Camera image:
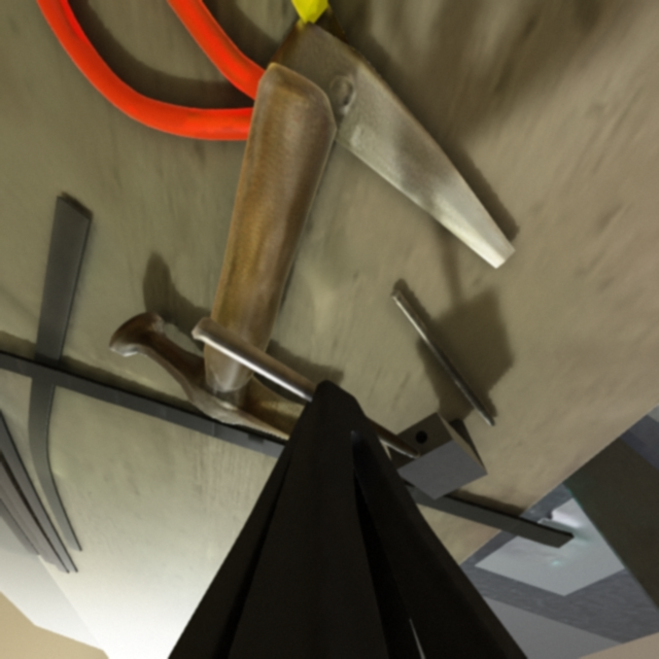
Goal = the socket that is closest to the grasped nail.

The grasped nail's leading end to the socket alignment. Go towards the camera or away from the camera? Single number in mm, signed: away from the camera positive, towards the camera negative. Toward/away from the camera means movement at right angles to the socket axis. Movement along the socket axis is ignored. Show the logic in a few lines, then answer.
Leading end at x=415, y=453, socket at x=421, y=437
Gap along the axis ≈ 1.0 mm
Pushed straight in, it lands at x=417, y=454
Its miss has a component of 7.0 px towards the camera
Scale that way ≈ 2.3 px/mm
Offset = 7.0 / 2.3 = 3.0 mm
Final answer: 3.0
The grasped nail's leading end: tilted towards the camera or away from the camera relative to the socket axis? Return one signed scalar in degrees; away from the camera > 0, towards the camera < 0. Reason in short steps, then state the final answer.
Leading end at x=415, y=453
50 mm back along its center line: x=338, y=408
If it were straight, that would be at x=338, y=391
The difference has a component of 9.3 px towards the camera
At about 1.97 px/mm, that's 9.3 / 1.97 = 4.7 mm
Its tail end leans asin(4.7 / 50) = 5° that way, so its leading end points away from the camera
Final answer: 5
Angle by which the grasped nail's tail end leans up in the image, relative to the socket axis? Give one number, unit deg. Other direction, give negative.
-4
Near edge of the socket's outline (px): x=426, y=441
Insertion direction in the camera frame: [0.66, 0.63, 0.41]
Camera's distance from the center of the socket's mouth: 11.7 cm
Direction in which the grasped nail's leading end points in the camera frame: [0.66, 0.55, 0.50]
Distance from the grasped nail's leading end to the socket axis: 7.5 mm
